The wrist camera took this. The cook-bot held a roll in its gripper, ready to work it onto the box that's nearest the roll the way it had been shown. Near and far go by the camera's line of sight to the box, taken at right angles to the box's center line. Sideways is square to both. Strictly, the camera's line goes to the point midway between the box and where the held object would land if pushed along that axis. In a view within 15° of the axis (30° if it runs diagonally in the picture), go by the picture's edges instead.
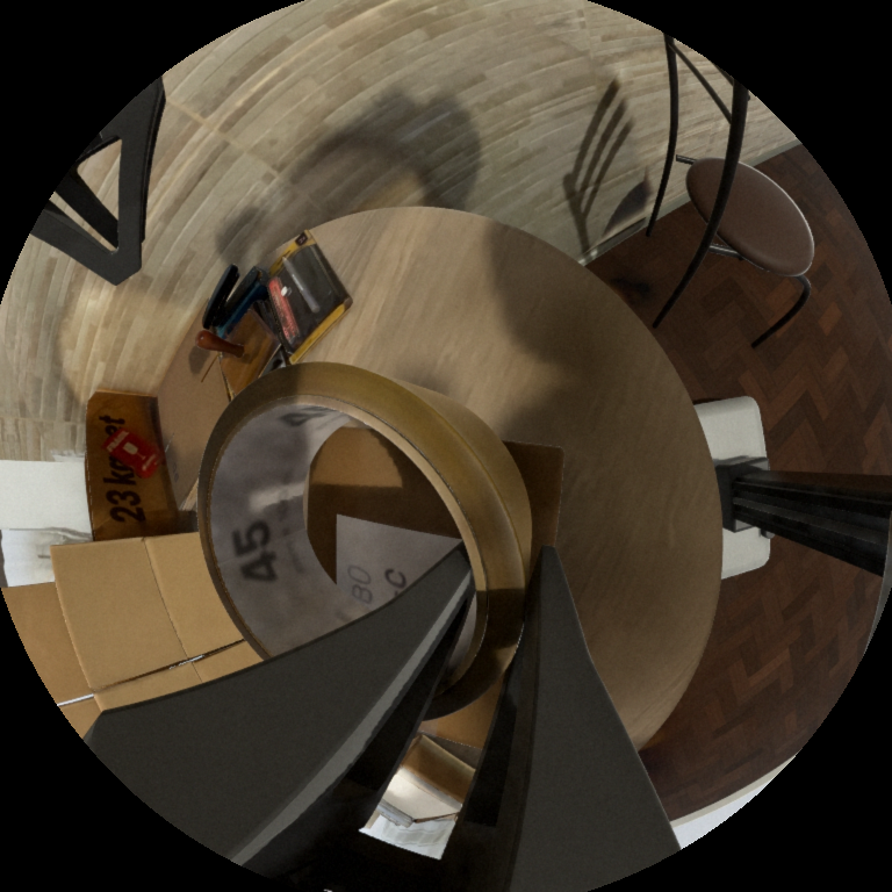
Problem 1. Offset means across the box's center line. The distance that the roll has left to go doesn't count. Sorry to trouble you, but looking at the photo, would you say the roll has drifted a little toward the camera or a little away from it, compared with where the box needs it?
toward
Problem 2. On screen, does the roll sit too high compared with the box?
Yes
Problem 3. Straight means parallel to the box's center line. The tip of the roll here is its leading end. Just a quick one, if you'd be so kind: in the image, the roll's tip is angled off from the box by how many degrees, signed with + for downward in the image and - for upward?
-8°
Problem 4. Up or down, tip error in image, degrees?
Up 8°
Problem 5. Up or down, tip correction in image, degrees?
Down 8°
